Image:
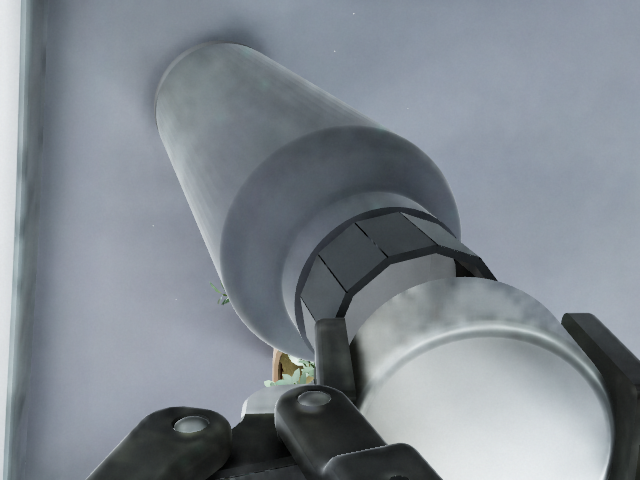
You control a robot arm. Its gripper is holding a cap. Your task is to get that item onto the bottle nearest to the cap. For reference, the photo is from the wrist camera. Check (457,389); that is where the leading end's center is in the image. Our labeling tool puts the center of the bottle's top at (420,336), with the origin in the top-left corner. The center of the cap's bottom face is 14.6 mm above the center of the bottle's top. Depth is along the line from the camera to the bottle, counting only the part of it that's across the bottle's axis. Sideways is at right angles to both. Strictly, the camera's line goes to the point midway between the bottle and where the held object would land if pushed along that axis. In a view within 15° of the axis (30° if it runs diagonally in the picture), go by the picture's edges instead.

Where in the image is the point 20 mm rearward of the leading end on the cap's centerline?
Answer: (476,439)
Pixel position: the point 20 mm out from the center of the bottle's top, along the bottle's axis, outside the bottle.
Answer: (460,383)
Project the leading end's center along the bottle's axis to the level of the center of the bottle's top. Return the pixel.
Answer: (429,355)
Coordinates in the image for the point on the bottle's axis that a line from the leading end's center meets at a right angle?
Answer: (448,369)
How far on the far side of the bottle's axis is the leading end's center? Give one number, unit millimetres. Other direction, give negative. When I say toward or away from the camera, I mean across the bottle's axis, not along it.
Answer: 5.5
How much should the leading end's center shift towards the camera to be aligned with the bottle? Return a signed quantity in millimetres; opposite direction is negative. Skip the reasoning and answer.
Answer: 5.5
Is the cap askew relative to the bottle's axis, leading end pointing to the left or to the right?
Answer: Right
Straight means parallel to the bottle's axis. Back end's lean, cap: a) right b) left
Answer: b
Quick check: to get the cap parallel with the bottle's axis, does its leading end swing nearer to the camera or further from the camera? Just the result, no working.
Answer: Nearer
